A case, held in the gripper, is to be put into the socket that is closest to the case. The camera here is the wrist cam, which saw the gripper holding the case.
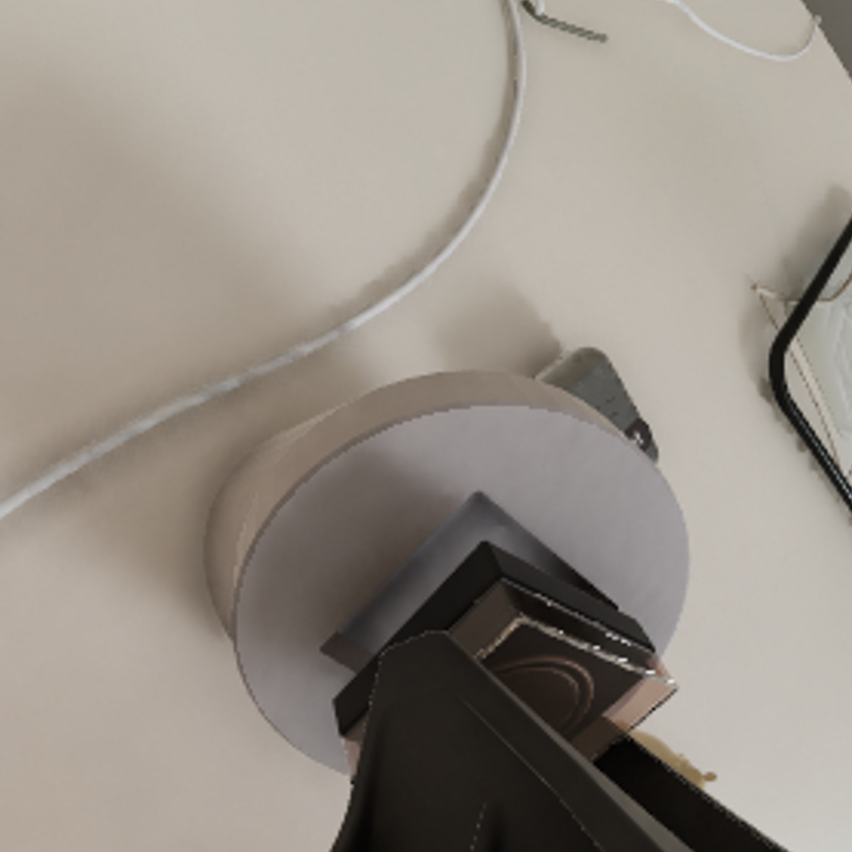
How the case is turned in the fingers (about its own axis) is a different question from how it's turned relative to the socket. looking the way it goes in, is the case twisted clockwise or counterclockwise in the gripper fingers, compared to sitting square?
counterclockwise

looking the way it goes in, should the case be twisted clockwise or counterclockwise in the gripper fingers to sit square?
clockwise

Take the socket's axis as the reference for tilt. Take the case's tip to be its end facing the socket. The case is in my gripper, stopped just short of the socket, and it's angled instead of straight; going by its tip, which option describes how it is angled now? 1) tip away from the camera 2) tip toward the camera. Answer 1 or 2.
2

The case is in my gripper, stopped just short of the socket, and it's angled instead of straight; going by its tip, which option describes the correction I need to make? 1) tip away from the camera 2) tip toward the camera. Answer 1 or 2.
1

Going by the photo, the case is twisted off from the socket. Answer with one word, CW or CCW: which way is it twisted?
CCW

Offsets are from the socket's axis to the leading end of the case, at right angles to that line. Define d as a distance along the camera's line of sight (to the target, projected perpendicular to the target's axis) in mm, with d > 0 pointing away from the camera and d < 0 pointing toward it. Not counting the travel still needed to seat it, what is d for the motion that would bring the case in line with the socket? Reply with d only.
1.8

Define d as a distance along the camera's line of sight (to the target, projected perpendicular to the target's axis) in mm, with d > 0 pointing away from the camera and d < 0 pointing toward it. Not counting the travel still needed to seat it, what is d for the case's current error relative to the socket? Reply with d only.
-1.8
